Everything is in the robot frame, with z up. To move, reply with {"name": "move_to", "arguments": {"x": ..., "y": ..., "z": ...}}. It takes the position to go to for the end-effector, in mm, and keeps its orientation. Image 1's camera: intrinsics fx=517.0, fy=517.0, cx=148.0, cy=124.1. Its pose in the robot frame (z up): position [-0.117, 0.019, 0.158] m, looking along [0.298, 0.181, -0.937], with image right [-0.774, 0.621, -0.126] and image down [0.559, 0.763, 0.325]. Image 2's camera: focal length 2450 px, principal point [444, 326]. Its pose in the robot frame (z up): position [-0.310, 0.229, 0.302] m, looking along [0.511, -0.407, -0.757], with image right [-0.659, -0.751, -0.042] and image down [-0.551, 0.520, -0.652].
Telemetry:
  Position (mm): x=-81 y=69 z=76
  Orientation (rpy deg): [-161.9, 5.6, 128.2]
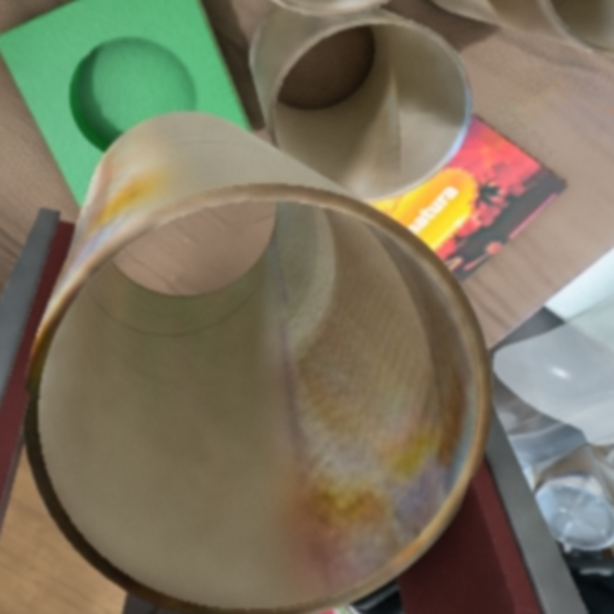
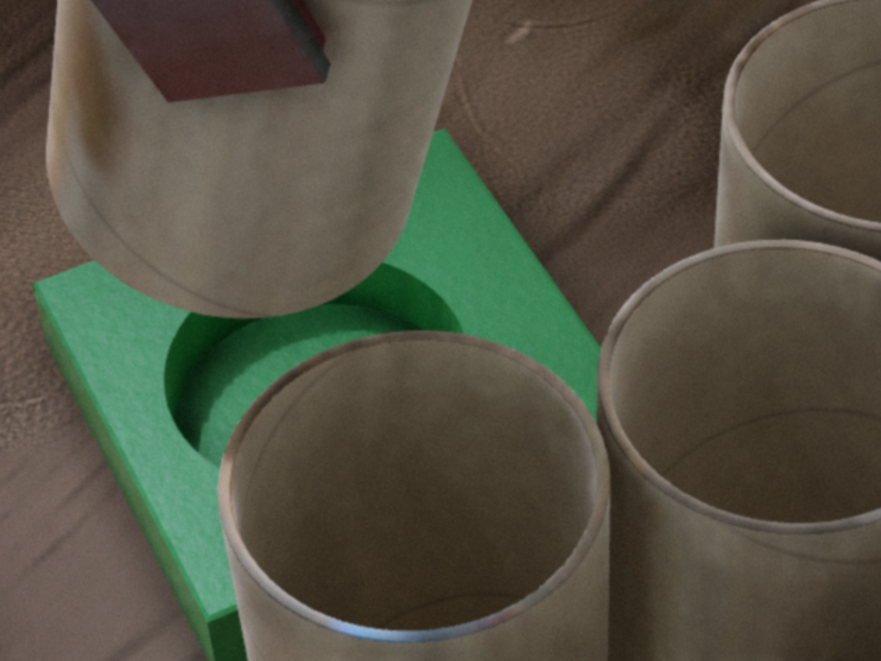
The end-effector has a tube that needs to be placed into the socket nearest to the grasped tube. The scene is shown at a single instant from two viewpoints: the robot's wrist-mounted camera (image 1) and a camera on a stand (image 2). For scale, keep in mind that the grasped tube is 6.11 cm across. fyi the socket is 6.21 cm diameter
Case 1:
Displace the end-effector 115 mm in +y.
{"name": "move_to", "arguments": {"x": -81, "y": 184, "z": 76}}
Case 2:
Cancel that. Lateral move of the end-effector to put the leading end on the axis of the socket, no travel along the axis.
{"name": "move_to", "arguments": {"x": -61, "y": 44, "z": 76}}
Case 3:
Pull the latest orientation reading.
[-161.9, 5.6, 128.2]
